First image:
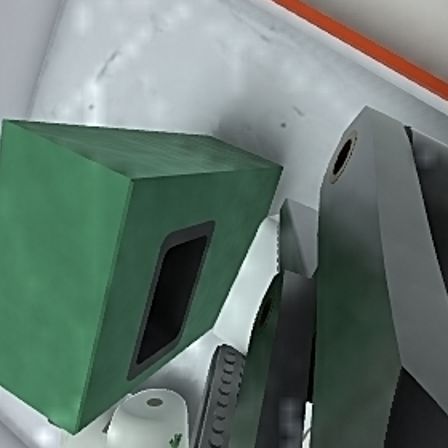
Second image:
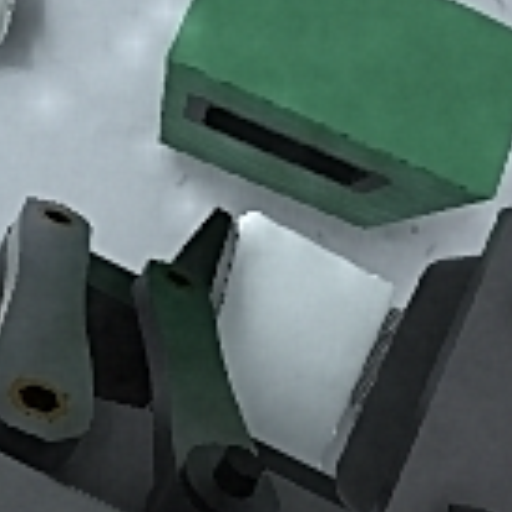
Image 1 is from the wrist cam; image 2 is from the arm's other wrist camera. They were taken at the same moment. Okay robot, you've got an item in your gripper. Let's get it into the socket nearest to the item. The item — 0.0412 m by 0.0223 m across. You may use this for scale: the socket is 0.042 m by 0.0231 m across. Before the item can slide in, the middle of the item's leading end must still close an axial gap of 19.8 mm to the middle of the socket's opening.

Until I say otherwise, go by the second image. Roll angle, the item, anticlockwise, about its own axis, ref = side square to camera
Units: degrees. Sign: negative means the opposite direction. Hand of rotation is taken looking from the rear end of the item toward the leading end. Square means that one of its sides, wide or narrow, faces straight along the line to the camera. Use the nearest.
-12
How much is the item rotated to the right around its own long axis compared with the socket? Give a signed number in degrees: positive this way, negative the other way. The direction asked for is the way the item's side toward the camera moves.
1
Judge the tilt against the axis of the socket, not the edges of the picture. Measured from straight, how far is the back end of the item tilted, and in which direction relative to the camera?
2°, toward the camera
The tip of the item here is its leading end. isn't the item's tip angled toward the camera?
no
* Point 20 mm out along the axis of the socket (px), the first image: (225, 326)
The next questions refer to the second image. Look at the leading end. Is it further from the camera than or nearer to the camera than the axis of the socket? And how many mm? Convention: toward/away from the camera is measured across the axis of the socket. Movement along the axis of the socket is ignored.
Further, 9.0 mm
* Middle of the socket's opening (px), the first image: (173, 298)
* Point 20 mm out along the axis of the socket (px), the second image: (252, 222)
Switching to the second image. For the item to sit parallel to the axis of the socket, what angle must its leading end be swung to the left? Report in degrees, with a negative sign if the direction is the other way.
5
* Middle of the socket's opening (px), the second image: (283, 147)
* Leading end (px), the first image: (251, 269)
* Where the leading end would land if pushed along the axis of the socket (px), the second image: (344, 180)
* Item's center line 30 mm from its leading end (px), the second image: (262, 362)
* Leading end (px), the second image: (316, 251)
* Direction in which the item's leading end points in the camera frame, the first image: [-0.84, -0.49, 0.22]
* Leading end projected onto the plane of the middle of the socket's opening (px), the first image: (198, 243)
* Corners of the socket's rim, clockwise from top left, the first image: (166, 248), (209, 233), (178, 336), (134, 368)
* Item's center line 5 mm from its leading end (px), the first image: (264, 278)
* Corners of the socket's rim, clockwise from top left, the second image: (208, 103), (373, 174), (347, 186), (201, 123)
